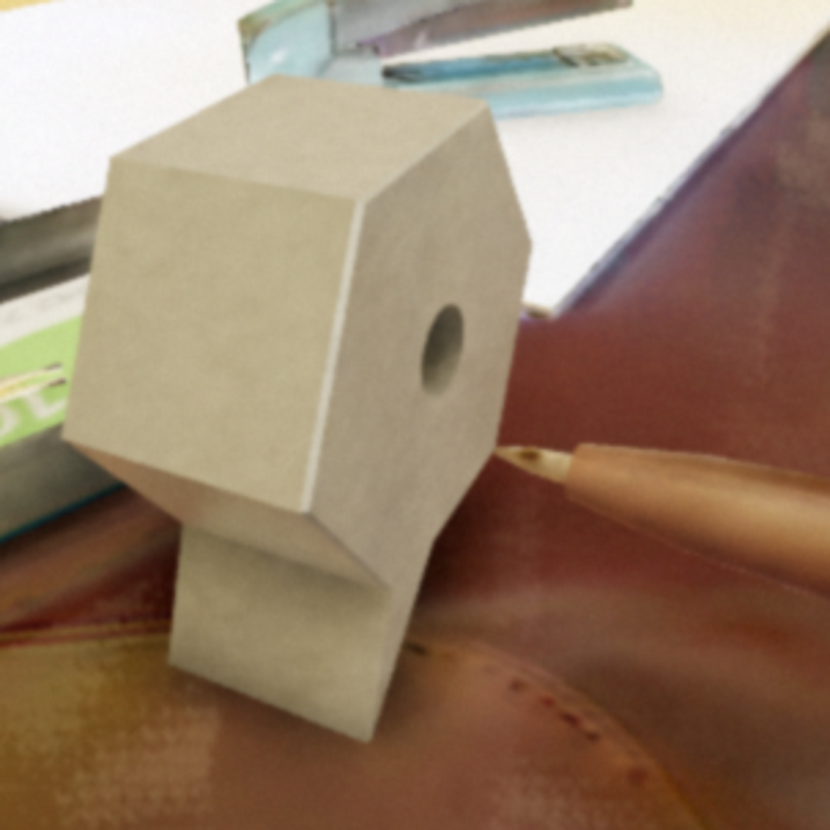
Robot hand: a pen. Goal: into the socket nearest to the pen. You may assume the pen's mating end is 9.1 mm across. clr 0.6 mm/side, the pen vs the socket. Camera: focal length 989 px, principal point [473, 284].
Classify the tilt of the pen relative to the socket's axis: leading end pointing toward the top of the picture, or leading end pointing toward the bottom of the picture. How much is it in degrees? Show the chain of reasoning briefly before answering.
Leading end at [495, 450]
20 mm back along its center line: [693, 502]
If it were straight, that would be at [693, 502]
The difference has a component of 0.2 px toward the top of the picture
At about 10.87 px/mm, that's 0.2 / 10.87 = 0.0 mm
Its tail end leans asin(0.0 / 20) = 0° that way
Answer: 0°

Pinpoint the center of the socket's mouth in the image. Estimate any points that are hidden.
[443, 351]

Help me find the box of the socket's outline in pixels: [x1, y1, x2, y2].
[421, 303, 463, 400]

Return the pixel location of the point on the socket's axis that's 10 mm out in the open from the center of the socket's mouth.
[533, 372]

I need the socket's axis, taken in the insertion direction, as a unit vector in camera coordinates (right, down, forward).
[-0.91, -0.18, 0.37]

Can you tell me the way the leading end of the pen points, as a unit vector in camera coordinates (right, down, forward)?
[-0.91, -0.18, 0.38]

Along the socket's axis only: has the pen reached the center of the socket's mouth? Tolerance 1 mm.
No

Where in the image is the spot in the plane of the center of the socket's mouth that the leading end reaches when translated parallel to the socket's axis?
[424, 431]

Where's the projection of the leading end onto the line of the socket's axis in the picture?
[514, 367]
